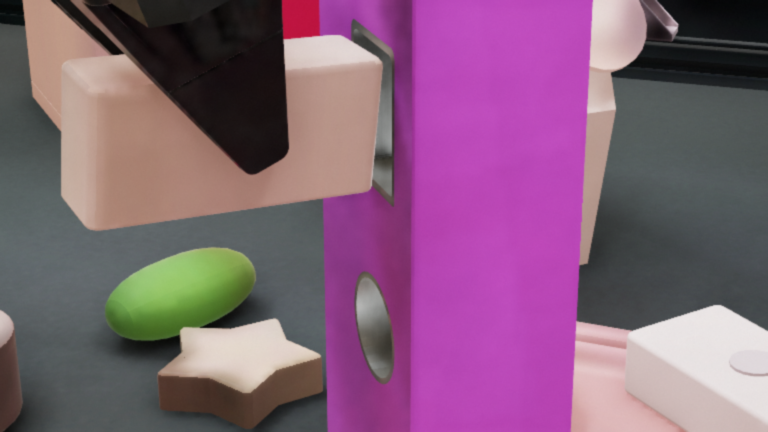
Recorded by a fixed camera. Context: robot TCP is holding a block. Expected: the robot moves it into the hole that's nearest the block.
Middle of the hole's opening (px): [372, 111]
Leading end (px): [359, 111]
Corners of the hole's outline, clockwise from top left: [353, 24], [392, 58], [392, 200], [354, 160]
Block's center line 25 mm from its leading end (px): [264, 122]
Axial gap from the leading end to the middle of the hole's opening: 3.3 mm
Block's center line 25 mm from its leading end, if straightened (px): [259, 125]
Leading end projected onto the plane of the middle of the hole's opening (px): [372, 109]

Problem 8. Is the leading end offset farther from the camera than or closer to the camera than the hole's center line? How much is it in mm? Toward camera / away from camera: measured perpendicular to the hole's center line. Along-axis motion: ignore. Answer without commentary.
0.0 mm

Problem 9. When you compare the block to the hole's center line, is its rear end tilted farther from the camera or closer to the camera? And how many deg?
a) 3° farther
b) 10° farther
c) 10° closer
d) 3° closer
c

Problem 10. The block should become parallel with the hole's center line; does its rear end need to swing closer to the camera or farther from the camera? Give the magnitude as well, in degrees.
10° farther

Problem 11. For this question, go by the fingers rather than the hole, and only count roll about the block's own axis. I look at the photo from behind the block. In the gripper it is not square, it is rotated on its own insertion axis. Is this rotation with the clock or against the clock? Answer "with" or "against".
with

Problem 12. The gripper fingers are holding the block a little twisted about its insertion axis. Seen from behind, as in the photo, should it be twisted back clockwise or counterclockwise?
Counterclockwise

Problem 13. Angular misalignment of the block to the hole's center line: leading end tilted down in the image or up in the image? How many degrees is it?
1° down

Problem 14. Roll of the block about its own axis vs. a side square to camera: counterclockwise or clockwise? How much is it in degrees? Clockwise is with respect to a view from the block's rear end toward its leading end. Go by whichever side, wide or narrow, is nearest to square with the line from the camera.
23° clockwise
